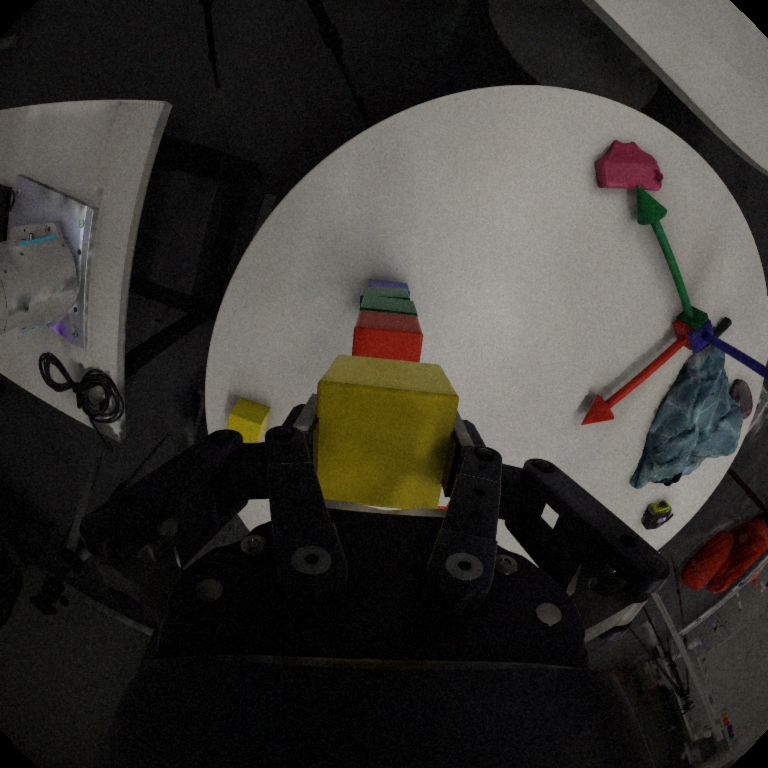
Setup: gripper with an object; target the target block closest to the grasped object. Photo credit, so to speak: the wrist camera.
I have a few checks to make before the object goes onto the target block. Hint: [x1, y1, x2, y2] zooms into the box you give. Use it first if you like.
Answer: [250, 280, 560, 590]
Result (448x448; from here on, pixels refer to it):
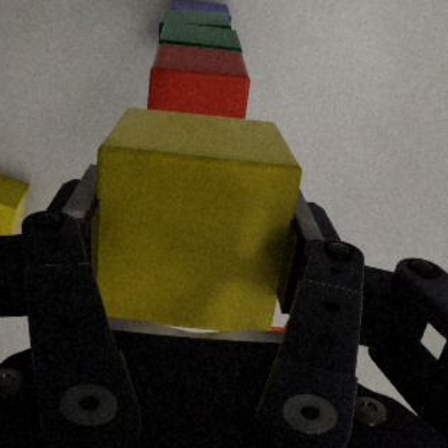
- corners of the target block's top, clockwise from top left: (149, 67), (251, 77), (237, 165), (143, 156)
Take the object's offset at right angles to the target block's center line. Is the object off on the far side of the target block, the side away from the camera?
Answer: No
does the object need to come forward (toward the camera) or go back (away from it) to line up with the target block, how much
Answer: back, 13.6 mm
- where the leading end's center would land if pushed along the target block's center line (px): (195, 93)
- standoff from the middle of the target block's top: 89.1 mm
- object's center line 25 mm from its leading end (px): (192, 214)
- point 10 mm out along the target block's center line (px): (195, 126)
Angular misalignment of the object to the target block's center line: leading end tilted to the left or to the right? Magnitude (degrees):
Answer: 0 deg
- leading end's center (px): (193, 185)
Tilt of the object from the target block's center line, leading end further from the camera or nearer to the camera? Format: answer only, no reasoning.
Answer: further
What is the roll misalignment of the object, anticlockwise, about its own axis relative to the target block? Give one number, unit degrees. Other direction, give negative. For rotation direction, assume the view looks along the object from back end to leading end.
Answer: 0
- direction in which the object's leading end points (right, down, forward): [0.00, -0.28, 0.96]
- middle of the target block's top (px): (195, 118)
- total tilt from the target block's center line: 10 deg
